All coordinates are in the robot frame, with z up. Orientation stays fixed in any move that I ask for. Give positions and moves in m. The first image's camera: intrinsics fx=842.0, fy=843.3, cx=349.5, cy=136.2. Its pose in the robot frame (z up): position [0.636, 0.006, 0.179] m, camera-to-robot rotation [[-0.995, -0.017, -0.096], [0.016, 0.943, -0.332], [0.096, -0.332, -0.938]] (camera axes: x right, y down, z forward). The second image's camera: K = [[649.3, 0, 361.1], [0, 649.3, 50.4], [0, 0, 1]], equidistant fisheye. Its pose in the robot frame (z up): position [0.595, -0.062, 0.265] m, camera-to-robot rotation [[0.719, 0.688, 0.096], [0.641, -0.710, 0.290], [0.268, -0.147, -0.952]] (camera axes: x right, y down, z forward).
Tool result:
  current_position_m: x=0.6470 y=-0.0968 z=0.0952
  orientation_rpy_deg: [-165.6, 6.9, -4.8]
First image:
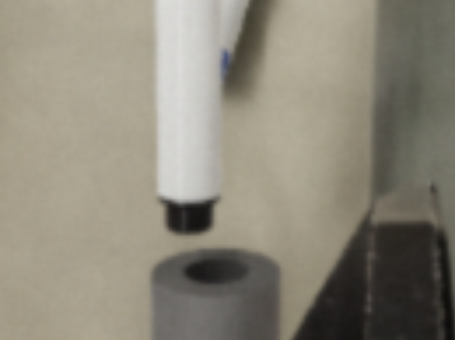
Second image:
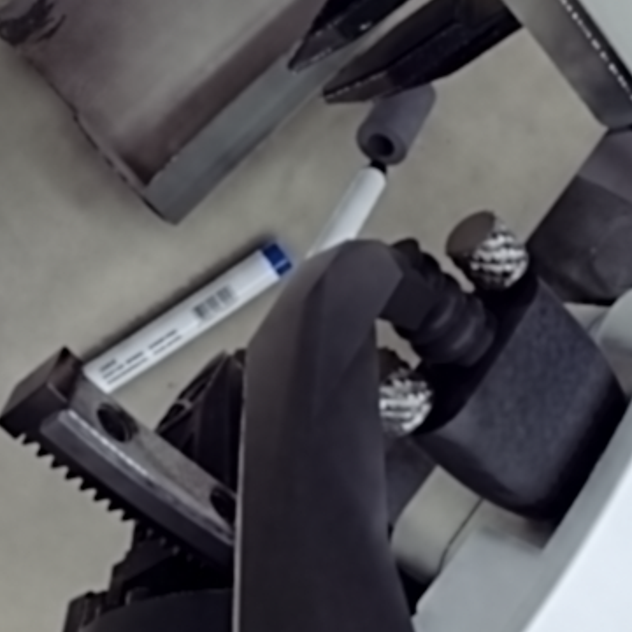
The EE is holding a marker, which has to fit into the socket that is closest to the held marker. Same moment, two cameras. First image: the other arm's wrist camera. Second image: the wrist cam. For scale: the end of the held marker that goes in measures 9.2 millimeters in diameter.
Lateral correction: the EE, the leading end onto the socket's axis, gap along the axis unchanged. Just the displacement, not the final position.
x=-0.0042 y=0.0015 z=0.0023

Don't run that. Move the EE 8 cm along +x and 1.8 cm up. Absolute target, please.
x=0.7270 y=-0.0968 z=0.1132
